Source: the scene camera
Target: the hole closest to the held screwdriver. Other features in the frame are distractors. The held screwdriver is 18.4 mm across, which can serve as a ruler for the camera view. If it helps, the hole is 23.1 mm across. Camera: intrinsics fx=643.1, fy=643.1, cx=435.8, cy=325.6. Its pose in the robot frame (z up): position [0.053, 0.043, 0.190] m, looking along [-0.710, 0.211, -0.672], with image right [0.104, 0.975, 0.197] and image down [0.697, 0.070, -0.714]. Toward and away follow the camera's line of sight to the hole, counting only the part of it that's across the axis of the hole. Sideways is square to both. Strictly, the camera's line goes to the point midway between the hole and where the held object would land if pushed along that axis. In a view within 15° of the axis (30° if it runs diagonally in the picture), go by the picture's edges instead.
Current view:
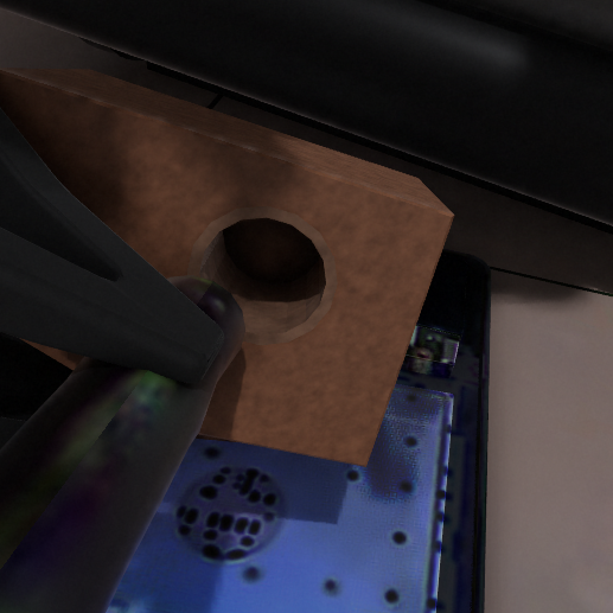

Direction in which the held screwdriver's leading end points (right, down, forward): [-0.14, -0.31, 0.94]

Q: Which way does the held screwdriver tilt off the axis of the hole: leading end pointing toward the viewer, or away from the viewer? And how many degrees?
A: Away, 2°
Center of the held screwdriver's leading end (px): (193, 323)
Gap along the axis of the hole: 8.2 mm

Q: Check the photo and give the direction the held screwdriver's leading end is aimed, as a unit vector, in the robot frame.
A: [-0.90, 0.04, -0.43]

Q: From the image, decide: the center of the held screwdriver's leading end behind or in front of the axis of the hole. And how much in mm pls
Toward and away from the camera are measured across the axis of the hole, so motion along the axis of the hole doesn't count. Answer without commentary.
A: Behind, 10.1 mm

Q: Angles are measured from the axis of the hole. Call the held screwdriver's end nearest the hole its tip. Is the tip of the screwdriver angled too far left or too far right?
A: Too far right

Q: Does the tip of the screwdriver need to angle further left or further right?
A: Further left
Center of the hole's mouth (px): (264, 278)
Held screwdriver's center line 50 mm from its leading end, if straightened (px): (113, 487)

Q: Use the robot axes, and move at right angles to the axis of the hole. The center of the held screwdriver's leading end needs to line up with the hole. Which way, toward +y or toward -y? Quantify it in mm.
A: +y, 11.5 mm
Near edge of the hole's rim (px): (285, 222)

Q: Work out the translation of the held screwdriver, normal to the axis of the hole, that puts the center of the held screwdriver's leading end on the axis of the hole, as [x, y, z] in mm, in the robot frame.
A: [-2.8, 11.5, 6.5]

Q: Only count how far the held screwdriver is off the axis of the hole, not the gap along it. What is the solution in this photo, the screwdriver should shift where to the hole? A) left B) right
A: B

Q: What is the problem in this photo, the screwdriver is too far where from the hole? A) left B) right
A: A
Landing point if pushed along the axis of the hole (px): (200, 308)
